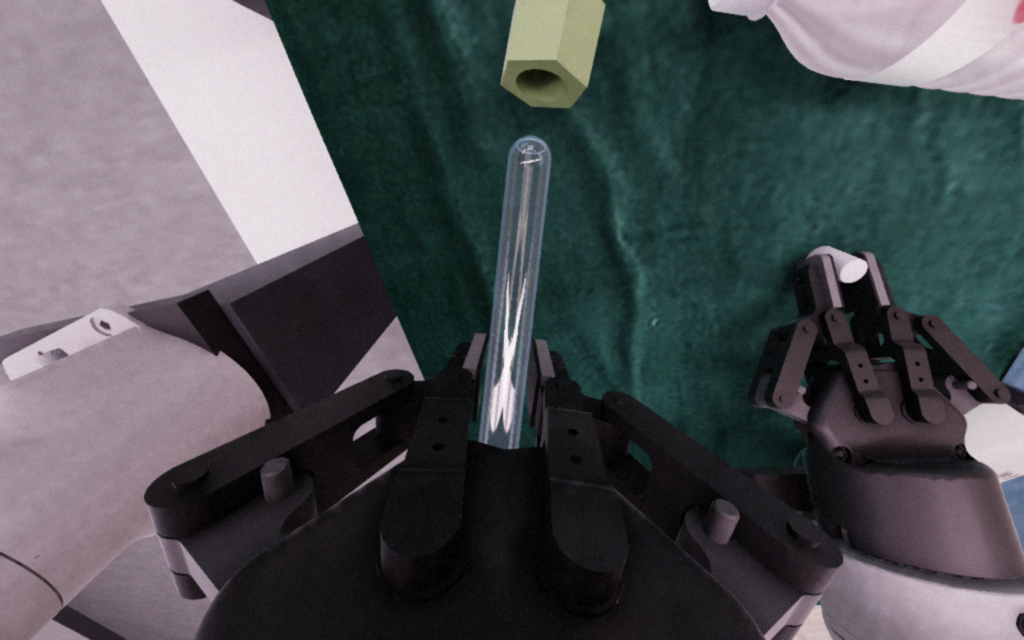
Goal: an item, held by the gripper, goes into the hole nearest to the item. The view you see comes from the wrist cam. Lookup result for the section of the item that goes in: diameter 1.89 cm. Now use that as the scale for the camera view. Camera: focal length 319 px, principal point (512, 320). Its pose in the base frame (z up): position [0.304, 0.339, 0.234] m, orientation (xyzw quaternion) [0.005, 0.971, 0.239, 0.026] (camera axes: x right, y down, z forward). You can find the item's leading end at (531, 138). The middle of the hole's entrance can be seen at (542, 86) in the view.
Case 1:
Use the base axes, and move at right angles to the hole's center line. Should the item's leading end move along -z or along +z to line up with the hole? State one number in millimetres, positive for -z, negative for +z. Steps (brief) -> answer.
Move right ≈ 0.0 mm, along [-0.98, 0.21, 0.00]
Move to the far side ≈ 1.7 mm, along [0.07, 0.31, -0.95]
z: 0.0 × 0.0 + 1.7 × -0.95 = -1.6 mm
=> +1.6

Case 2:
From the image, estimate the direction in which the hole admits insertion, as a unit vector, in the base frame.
[-0.20, -0.93, -0.32]

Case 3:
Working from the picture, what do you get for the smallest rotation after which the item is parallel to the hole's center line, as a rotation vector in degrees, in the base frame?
[-5, 3, -5]

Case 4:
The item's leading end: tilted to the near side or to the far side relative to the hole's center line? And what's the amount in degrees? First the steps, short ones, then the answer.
If it were straight, the item would be seen about 69° from end-on
It's seen about 64° from end-on
Its rear end leans 69 - 64 = 5° to the near side, so its leading end points to the far side
=> Far side, 5°

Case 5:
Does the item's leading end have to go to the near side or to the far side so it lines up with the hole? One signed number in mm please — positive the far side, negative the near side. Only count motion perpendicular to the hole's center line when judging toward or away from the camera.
+1.7

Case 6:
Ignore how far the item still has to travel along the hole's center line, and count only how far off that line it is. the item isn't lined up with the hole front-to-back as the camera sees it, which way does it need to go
back, away from the camera

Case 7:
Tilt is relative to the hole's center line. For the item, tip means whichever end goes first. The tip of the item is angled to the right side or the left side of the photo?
It is angled to the left side.

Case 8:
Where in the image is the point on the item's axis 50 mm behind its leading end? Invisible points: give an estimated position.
(519, 253)

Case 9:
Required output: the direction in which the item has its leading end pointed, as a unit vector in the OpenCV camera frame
[0.11, -0.99, -0.06]

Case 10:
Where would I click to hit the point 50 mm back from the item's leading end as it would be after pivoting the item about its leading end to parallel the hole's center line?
(509, 252)

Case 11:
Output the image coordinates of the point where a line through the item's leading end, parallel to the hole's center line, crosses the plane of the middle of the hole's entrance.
(542, 84)

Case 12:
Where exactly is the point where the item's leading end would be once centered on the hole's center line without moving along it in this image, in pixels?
(531, 139)

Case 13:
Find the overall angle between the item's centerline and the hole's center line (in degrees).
8°
